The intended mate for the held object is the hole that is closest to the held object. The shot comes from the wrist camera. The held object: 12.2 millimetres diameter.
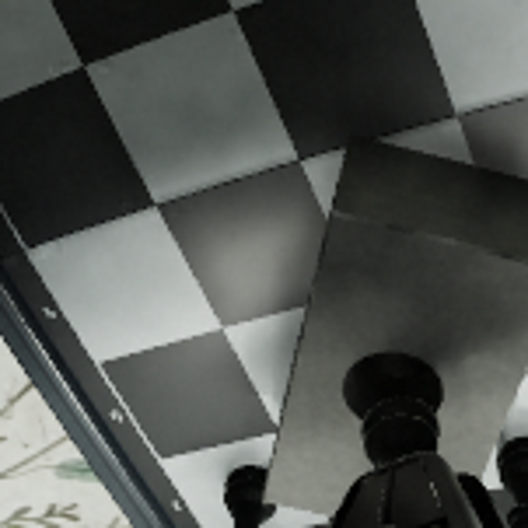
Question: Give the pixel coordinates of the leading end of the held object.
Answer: (400,424)

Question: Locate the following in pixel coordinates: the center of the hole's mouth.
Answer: (392,391)

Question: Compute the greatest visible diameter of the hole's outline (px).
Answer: 101 px

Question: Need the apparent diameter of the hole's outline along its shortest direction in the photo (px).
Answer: 78 px

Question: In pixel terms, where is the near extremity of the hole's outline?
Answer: (396,351)

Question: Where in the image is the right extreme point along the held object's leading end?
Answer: (438,425)

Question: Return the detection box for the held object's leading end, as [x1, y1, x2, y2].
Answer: [361, 396, 439, 451]

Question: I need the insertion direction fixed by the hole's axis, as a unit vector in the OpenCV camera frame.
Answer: [0.05, -0.70, 0.72]

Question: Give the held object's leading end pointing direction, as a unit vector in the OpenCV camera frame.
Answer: [-0.04, -0.74, 0.67]

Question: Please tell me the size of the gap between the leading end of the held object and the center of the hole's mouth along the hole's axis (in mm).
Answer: 7.7 mm

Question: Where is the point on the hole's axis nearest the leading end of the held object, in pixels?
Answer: (389,423)

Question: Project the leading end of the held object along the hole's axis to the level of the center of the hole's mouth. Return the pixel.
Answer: (403,392)

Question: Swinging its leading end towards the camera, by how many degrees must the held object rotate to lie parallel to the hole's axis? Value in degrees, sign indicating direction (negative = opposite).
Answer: -3

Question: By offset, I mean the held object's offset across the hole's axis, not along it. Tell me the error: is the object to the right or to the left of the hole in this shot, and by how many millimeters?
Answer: To the right, 1.7 millimeters

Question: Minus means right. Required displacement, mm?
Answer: 1.7 mm

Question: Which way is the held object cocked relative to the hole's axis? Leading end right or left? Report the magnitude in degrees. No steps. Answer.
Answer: left, 5 degrees
